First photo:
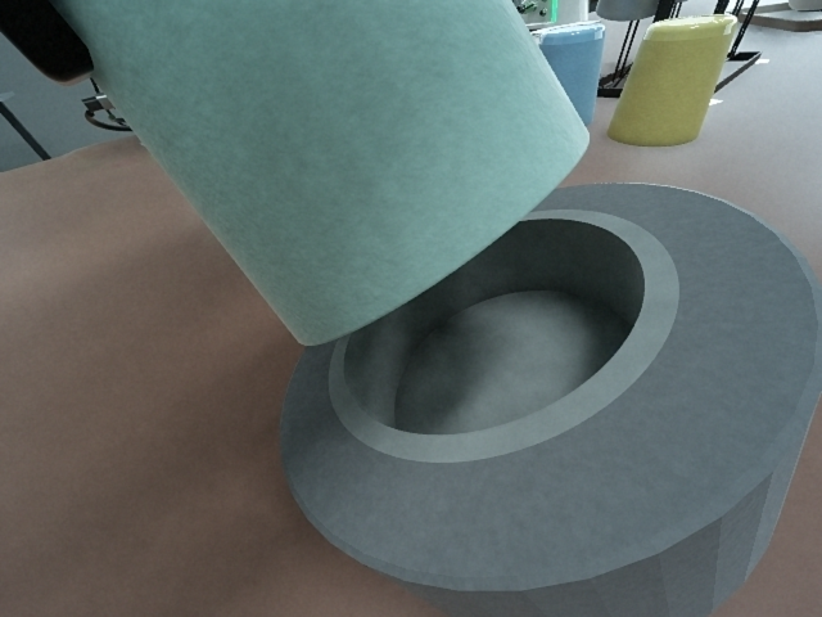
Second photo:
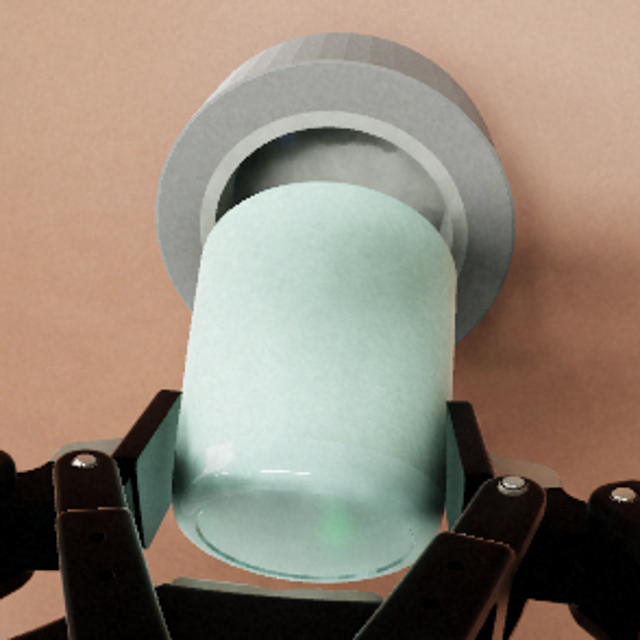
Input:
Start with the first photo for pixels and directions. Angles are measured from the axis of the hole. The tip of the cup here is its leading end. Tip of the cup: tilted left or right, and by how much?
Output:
Right by 7°
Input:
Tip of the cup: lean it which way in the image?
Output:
Left
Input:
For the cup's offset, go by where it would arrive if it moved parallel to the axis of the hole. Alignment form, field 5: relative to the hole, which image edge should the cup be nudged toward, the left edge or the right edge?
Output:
Right edge
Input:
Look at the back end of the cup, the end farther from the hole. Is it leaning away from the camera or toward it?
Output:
Away
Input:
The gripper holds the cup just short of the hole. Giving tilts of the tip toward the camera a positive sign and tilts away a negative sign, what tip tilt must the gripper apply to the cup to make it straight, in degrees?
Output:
-11°
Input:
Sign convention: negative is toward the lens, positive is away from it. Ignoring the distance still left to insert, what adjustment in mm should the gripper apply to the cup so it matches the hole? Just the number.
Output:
-3.4
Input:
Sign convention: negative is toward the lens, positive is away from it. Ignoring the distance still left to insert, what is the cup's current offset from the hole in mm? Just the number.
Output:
3.4
